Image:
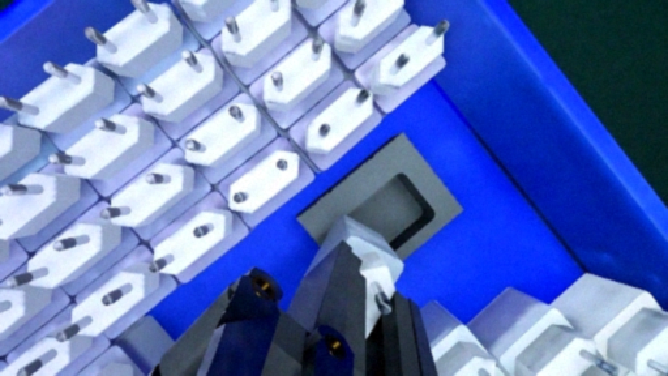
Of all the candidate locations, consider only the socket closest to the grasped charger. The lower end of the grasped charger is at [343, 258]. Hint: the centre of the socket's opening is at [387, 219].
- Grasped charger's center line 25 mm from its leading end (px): [349, 275]
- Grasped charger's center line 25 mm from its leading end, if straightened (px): [350, 268]
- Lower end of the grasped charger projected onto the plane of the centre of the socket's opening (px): [342, 257]
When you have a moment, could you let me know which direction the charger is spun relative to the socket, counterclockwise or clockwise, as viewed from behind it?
Counterclockwise
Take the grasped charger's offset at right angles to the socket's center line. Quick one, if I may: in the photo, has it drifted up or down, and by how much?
Down, 18.2 mm
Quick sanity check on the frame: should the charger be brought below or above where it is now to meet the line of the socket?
Above
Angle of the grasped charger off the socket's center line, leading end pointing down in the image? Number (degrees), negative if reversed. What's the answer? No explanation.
-6.7
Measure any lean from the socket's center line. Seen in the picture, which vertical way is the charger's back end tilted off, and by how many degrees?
Down, 6.7°
